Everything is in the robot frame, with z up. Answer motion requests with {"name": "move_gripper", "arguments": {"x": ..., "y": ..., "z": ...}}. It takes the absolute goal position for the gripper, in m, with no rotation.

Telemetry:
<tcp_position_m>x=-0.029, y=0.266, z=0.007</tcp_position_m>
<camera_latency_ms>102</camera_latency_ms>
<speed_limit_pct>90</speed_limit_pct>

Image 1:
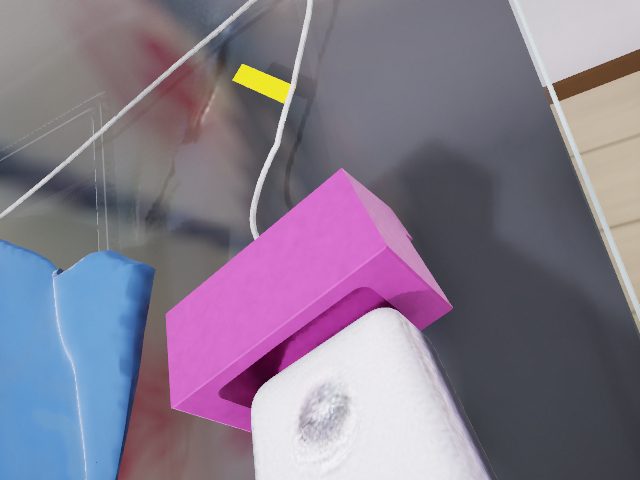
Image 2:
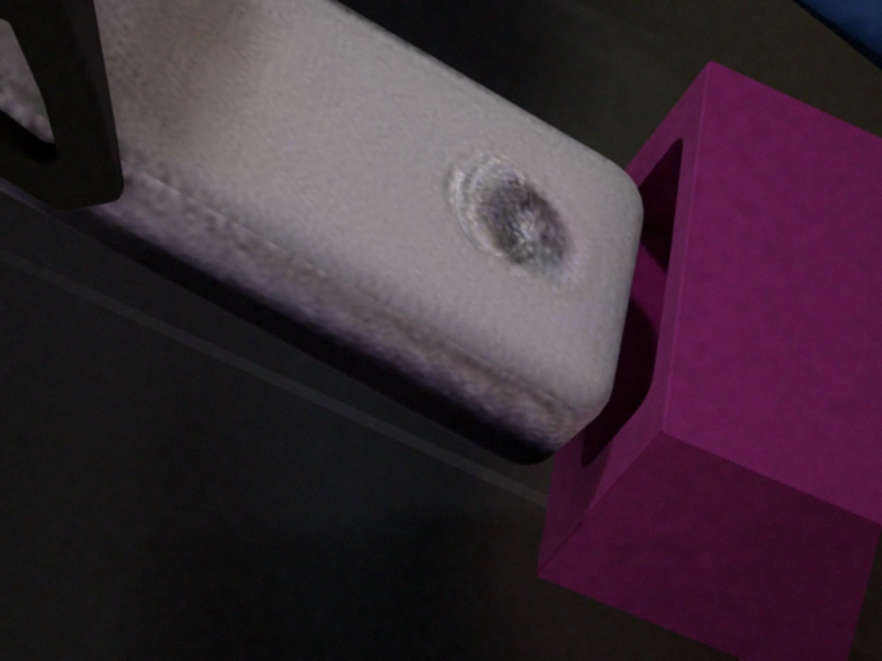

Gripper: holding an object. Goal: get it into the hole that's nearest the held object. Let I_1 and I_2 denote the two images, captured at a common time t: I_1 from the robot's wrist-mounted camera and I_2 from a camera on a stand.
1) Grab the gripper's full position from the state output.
x=-0.029, y=0.266, z=0.007
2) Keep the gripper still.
{"name": "move_gripper", "arguments": {"x": -0.029, "y": 0.266, "z": 0.007}}
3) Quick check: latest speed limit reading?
90%
